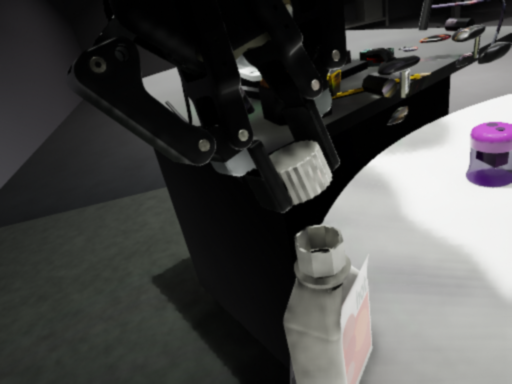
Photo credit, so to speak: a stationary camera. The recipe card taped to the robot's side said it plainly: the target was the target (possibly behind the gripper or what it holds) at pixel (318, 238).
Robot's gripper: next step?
Swing the held cap's top 15° right and 3° towards the camera, pivoting on its leading end. Move the held cap 4.6 mm right and 4.8 mm towards the camera. Then push it straight on.
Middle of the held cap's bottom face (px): [302, 186]
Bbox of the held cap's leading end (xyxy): [273, 169, 332, 206]
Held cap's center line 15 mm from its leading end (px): [290, 162]
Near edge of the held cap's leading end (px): [303, 202]
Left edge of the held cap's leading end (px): [273, 198]
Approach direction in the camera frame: [0.19, 0.86, 0.48]
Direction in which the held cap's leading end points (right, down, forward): [0.43, 0.82, 0.39]
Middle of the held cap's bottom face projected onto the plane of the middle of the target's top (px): [309, 234]
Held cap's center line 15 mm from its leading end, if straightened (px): [298, 161]
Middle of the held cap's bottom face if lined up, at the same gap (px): [311, 190]
